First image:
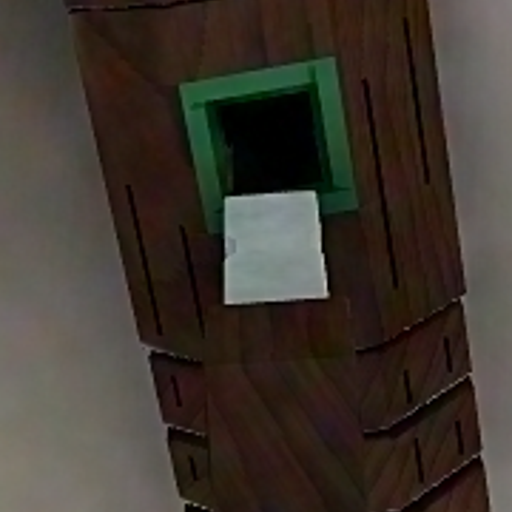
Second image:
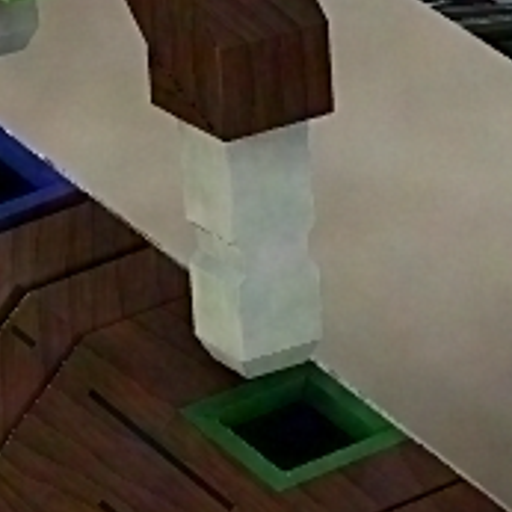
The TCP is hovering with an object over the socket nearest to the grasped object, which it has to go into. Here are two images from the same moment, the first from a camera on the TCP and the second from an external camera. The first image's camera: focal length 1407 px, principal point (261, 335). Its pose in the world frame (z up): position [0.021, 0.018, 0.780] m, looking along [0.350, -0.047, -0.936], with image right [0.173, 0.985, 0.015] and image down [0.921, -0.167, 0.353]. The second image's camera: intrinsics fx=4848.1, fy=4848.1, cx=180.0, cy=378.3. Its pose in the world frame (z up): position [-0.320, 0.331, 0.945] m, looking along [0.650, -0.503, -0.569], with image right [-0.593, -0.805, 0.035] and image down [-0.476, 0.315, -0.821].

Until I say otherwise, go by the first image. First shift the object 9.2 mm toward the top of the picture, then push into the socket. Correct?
Not yet. Tilt the object's back end 13° toward the top of the picture, pivoting on its leading end. Twist it 6° anticlockwise, as seen from its back end. Then make that move, and slide it straight in.
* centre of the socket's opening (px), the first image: (269, 147)
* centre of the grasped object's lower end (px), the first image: (272, 221)
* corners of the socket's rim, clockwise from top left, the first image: (208, 105), (313, 86), (329, 188), (227, 206)
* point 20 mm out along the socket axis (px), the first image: (273, 185)
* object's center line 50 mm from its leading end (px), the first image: (286, 453)
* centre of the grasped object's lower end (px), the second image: (260, 360)
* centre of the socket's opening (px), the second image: (294, 423)
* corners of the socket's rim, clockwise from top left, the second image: (215, 414), (304, 379), (373, 432), (283, 469)
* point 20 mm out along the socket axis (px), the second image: (302, 291)
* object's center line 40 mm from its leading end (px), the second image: (239, 63)
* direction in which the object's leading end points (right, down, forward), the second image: [0.07, 0.92, 0.40]
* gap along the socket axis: 3.8 mm
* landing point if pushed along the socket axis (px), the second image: (259, 385)
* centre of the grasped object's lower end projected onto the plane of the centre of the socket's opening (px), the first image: (271, 213)
